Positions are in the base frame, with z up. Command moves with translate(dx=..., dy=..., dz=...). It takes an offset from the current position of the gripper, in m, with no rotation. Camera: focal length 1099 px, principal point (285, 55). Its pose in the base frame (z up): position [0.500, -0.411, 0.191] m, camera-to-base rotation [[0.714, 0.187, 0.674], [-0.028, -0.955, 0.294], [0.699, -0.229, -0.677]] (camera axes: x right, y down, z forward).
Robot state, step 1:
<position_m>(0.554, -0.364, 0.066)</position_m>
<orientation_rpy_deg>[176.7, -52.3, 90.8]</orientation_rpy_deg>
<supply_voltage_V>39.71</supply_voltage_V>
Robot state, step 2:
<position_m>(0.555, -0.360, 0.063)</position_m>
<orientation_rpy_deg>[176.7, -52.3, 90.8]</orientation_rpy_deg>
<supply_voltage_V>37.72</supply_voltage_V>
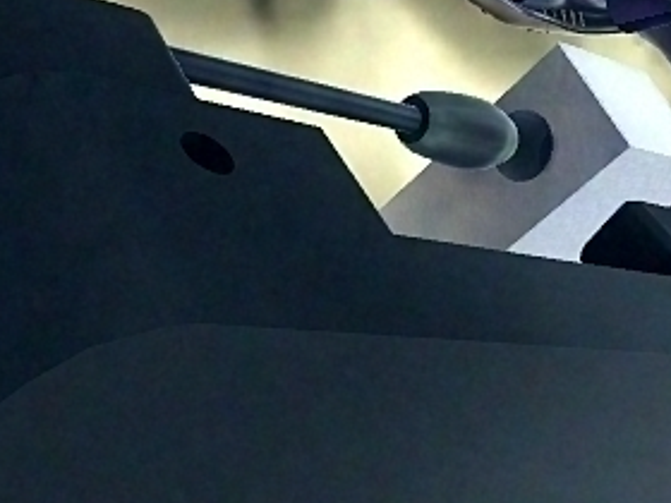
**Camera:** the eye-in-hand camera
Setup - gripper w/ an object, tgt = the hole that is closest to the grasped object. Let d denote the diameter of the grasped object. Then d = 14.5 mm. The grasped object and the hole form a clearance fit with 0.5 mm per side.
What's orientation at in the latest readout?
[176.7, -52.3, 90.8]
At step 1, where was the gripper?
(0.554, -0.364, 0.066)
